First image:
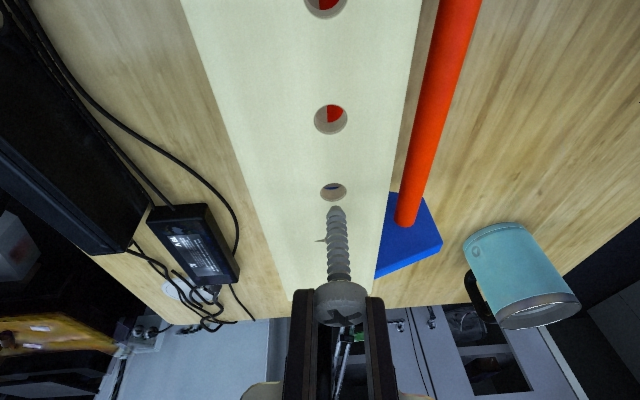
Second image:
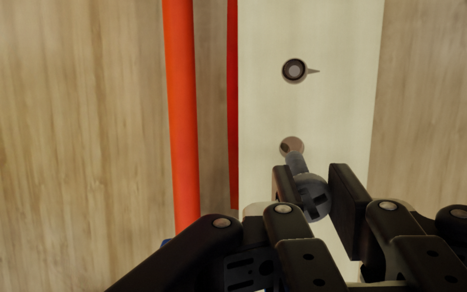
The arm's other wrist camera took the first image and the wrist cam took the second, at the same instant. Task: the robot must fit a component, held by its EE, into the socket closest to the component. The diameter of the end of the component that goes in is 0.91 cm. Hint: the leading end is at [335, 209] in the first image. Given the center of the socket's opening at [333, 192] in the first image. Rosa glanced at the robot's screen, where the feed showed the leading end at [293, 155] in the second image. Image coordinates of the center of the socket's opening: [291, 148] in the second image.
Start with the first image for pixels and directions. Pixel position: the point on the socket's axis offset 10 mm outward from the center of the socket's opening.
[335, 207]
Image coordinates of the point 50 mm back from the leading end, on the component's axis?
[341, 317]
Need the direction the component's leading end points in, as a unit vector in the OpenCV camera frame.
[0.00, -0.70, 0.71]
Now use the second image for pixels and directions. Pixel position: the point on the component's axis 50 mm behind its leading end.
[309, 203]
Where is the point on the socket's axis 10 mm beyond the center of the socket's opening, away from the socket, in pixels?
[292, 154]
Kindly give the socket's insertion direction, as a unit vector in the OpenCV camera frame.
[0.07, -0.31, 0.95]
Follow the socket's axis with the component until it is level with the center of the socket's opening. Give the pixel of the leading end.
[291, 148]
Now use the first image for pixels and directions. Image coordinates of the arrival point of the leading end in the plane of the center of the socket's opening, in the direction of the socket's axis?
[333, 192]
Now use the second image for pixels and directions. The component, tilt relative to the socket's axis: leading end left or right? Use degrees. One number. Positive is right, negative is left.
-3
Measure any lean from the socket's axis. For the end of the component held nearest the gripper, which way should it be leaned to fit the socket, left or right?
left
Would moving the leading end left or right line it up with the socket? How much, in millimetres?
Right, 0.1 mm
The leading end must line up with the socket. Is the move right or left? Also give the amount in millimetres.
Right, 0.1 mm
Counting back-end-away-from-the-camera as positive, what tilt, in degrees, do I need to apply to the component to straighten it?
-3 degrees
